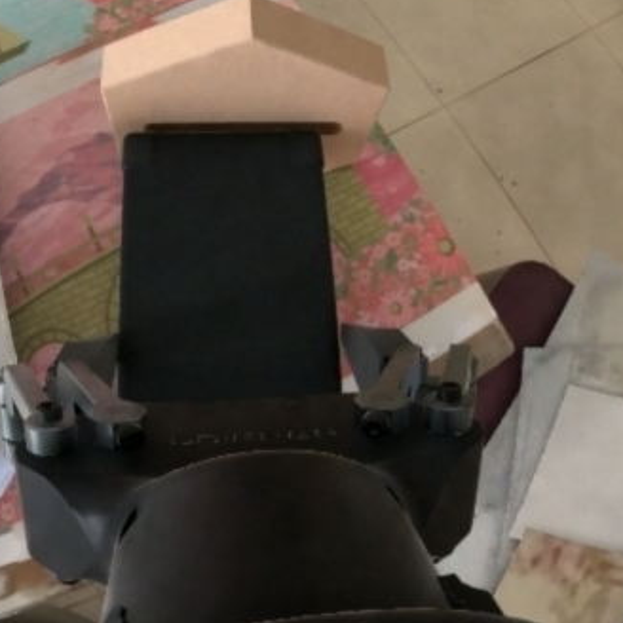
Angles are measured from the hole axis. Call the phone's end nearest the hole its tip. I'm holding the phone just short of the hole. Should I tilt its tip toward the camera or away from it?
Toward the camera.

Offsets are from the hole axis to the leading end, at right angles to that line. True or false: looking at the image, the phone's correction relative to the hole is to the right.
True

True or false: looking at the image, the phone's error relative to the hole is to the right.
False
